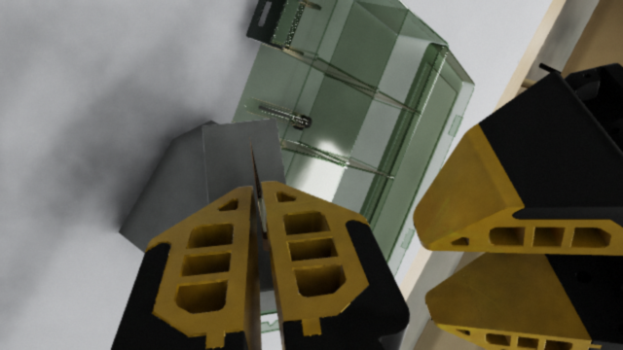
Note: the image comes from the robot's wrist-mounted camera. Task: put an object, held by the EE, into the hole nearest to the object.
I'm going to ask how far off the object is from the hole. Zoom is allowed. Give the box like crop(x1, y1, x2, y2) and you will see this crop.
crop(110, 0, 430, 320)
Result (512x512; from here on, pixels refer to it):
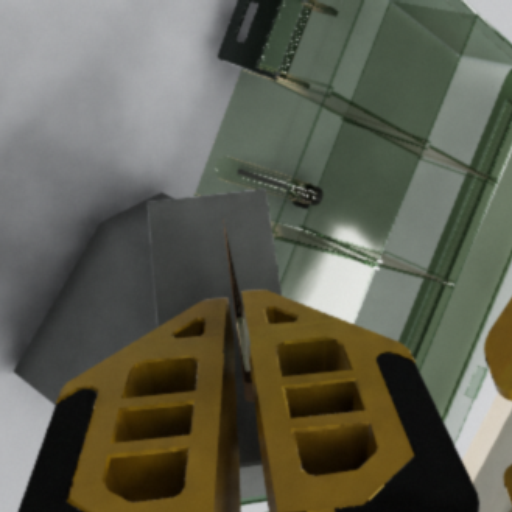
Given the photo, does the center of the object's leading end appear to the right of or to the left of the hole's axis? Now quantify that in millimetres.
left, 0.5 mm
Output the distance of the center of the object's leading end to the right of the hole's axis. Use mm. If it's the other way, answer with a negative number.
-0.5
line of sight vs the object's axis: 13°
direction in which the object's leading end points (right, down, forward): [-0.07, 0.24, 0.97]
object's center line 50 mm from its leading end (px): (227, 222)
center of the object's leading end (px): (236, 288)
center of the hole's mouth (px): (240, 302)
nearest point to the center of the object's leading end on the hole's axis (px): (239, 287)
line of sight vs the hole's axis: 26°
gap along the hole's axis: 8.0 mm
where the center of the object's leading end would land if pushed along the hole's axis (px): (238, 303)
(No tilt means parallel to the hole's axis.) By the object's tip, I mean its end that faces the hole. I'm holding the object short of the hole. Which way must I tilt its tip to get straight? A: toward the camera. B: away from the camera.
A
